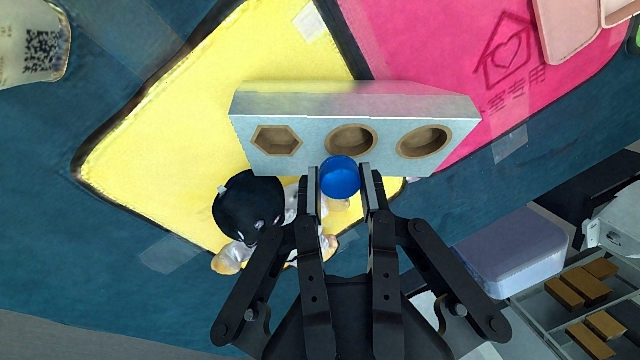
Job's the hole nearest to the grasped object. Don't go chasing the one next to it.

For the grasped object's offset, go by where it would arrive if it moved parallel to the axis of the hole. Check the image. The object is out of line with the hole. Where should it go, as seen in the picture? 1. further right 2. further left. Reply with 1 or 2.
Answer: 1

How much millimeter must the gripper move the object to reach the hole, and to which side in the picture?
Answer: 11.2 mm to the right

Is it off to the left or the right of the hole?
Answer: left

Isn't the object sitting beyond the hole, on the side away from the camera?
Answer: Yes

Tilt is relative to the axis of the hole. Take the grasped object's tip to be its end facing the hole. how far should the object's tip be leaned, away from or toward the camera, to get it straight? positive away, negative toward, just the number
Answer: -19°

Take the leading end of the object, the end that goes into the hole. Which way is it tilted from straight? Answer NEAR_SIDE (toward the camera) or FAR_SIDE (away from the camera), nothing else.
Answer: FAR_SIDE

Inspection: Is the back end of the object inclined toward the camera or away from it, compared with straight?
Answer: The back end is inclined 19° toward the camera.
